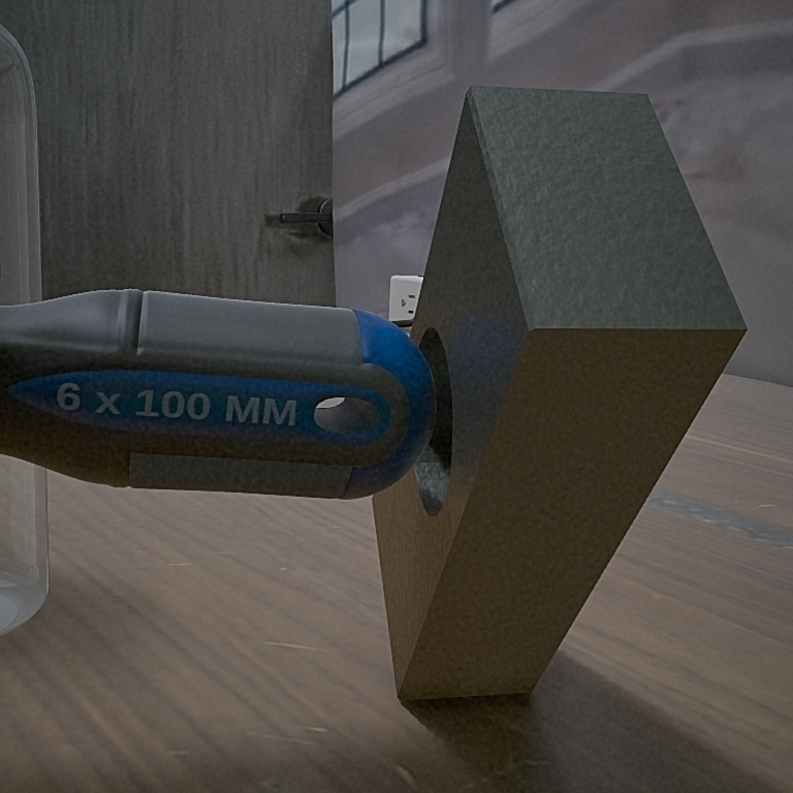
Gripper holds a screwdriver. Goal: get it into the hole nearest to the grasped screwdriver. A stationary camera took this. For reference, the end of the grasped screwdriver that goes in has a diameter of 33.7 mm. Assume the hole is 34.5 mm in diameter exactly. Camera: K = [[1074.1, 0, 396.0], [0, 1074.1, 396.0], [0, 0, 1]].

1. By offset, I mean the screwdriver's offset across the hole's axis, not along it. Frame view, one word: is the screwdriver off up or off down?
up
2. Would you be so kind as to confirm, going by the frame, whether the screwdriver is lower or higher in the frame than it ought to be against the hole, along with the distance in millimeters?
Higher, 2.1 mm
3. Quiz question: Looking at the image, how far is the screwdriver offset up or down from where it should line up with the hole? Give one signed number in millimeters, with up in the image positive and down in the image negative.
+2.1 mm
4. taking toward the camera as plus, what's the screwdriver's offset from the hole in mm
+1.9 mm
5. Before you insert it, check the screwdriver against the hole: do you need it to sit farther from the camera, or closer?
Farther
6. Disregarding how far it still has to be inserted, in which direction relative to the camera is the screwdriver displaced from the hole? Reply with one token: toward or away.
toward
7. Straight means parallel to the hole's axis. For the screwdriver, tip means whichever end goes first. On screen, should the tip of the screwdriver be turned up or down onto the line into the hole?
up
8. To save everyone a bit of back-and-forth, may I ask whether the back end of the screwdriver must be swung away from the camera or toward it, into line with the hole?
Away
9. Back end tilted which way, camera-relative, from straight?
Toward the camera.
